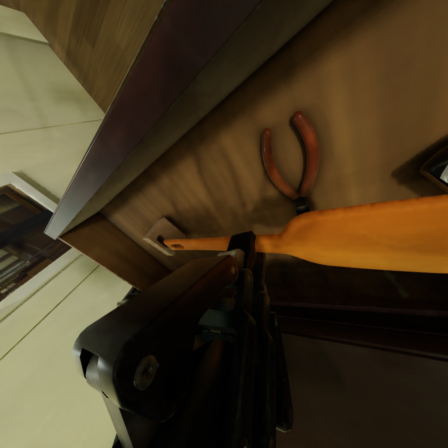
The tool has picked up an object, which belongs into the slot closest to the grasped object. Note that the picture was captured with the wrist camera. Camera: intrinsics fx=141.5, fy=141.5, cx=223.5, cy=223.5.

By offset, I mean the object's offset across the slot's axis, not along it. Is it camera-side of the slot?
Yes.
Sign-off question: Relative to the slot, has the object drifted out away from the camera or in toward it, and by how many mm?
In toward the camera, 5.0 mm
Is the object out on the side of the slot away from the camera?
No
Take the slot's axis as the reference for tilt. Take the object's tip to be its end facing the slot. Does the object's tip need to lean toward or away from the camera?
It needs to lean away from the camera.
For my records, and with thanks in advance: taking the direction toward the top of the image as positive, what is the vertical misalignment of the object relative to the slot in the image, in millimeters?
-6.1 mm
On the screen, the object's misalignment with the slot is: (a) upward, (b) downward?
(b) downward
